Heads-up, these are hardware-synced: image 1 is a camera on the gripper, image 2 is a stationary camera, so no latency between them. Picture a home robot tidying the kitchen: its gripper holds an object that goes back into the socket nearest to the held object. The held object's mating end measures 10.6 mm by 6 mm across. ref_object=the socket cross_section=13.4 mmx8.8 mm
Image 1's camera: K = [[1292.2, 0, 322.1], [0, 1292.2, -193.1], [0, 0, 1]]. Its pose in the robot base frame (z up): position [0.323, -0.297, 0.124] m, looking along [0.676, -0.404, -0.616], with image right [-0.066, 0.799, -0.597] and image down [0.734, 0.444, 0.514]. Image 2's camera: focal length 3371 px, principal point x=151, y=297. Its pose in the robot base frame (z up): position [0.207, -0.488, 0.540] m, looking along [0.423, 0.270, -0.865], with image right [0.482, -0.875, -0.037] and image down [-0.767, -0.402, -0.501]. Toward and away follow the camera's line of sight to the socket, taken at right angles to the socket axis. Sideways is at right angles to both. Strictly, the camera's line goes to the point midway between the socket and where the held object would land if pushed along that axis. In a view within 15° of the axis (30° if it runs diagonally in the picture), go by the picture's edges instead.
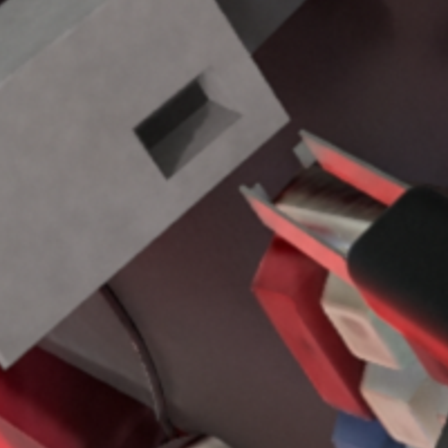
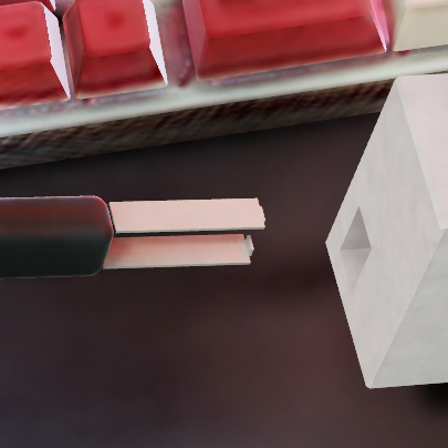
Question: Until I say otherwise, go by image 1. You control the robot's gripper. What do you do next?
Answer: Swing the object's tail end 2° toward the top of the picture, pivoting on its leading end. Roll it 2° clockwise, as seen from its tail end. Shift the object 7.1 mm to the near side. Then guide it straight in.
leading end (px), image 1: x=281, y=175
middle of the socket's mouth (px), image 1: x=189, y=122
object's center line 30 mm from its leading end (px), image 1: x=409, y=253
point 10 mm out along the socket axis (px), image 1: x=220, y=138
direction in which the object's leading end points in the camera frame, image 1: [-0.47, -0.02, 0.88]
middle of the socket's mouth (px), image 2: x=355, y=249
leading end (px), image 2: x=256, y=231
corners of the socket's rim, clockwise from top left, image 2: x=359, y=205, x=371, y=249, x=351, y=293, x=339, y=250
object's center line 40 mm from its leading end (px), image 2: x=28, y=237
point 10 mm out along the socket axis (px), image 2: x=299, y=253
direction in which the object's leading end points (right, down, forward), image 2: [0.96, -0.03, 0.29]
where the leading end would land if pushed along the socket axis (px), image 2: x=342, y=225
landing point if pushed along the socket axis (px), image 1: x=229, y=147
